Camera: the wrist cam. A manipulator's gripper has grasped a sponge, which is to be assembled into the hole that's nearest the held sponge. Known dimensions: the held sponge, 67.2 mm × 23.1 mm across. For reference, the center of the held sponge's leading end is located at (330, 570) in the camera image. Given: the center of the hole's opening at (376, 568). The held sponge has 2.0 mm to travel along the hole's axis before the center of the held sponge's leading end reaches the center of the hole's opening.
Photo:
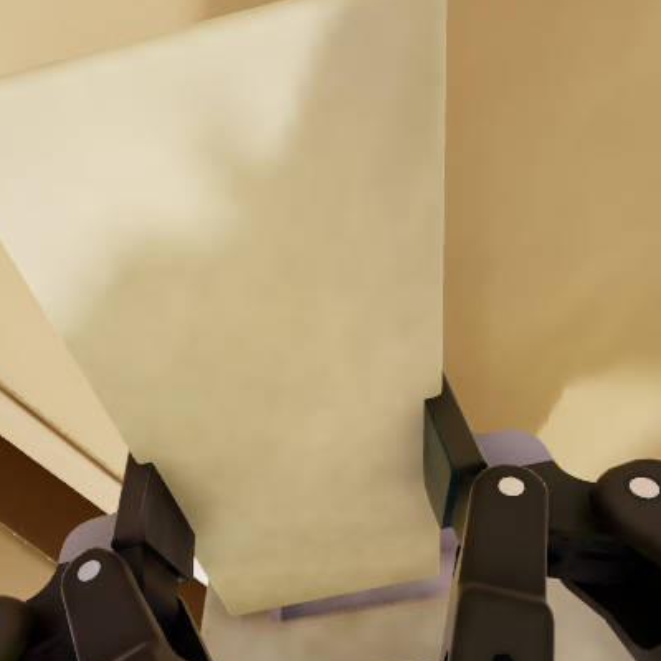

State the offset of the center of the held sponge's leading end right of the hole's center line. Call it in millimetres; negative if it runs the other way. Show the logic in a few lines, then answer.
Leading end at (330, 570), hole at (376, 568)
Gap along the axis ≈ 2.0 mm
Pushed straight in, it lands at (331, 574)
Its miss has a component of 45.2 px left
Scale that way ≈ 2.99 px/mm
Offset = 45.2 / 2.99 = 15.1 mm
=> -15.1

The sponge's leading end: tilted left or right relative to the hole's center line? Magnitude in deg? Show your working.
Leading end at (330, 570)
50 mm back along its center line: (295, 442)
If it were straight, that would be at (300, 448)
The difference has a component of 5.4 px left
At about 4.06 px/mm, that's 5.4 / 4.06 = 1.3 mm
Its rear end leans asin(1.3 / 50) = 1° that way, so its leading end points right
=> Right, 1°

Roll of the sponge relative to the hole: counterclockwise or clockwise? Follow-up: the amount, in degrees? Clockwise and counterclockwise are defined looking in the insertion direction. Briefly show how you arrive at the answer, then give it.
Across its leading end, its midline runs from (233, 590) to (430, 550)
Matched to the hole, that would run from (233, 588) to (430, 552)
So it's rolled about 1° counterclockwise
=> Counterclockwise, 1°

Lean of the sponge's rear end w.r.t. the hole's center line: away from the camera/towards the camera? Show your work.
If it were straight, the sponge would be seen about 37° from end-on
It's seen about 41° from end-on
Its rear end leans 41 - 37 = 4° away from the camera, so its leading end points towards the camera
=> Away
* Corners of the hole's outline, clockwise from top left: (270, 554), (470, 520), (501, 585), (269, 623)
